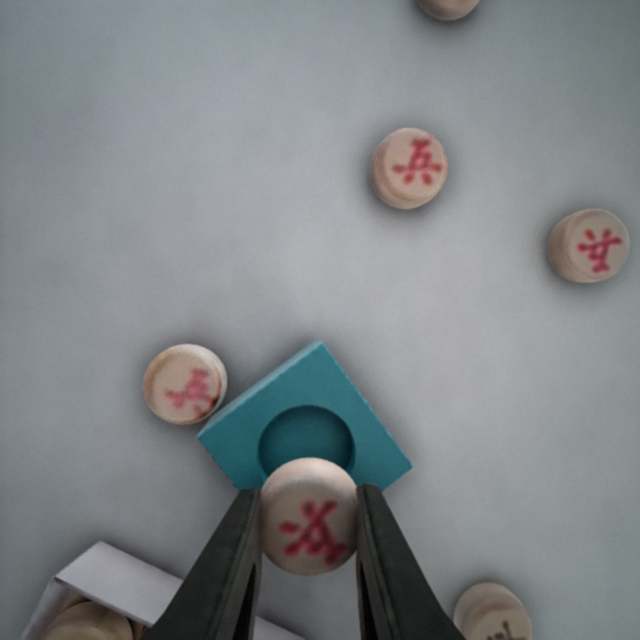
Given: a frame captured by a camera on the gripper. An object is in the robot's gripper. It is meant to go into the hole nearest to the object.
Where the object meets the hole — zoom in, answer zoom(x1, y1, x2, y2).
zoom(200, 360, 420, 580)
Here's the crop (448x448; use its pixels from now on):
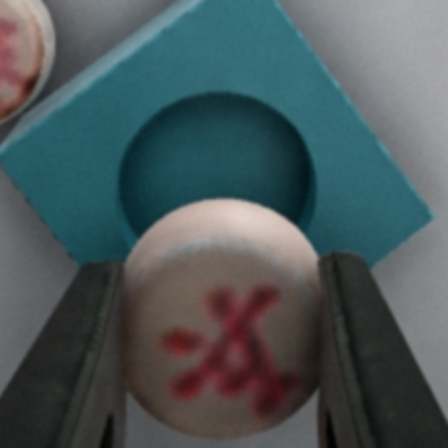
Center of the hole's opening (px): (216, 192)
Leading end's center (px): (223, 291)
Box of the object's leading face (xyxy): [121, 194, 325, 386]
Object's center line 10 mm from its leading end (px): (221, 342)
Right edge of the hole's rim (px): (316, 177)
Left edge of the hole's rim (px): (115, 207)
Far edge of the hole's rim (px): (229, 291)
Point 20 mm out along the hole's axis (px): (224, 252)
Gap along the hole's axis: 16.5 mm
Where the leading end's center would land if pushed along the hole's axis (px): (217, 236)
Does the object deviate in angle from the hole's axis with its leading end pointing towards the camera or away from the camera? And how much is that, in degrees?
Towards, 4.6 degrees
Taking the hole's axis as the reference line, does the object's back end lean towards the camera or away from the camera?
Away
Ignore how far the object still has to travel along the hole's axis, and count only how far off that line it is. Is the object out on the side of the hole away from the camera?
Yes
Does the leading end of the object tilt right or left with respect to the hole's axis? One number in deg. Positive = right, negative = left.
5.1
